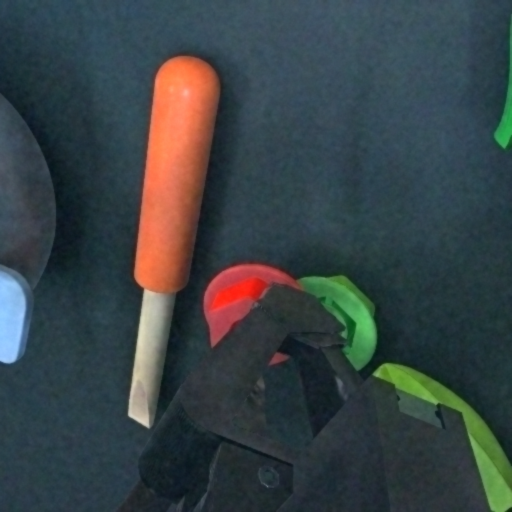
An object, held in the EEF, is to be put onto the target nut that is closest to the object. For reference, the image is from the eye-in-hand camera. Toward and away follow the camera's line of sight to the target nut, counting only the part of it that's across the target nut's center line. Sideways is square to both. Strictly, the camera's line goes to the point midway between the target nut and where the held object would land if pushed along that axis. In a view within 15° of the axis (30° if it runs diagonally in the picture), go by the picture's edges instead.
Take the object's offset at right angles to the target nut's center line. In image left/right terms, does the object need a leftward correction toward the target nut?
No
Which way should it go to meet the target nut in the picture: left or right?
Right
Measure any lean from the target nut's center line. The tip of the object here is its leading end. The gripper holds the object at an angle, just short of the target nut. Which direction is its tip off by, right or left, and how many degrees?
Left, 17 degrees
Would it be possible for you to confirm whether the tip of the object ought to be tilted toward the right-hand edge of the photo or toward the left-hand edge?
It ought to be tilted toward the right-hand edge.
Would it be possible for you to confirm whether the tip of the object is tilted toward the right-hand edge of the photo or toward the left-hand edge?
It is tilted toward the left-hand edge.
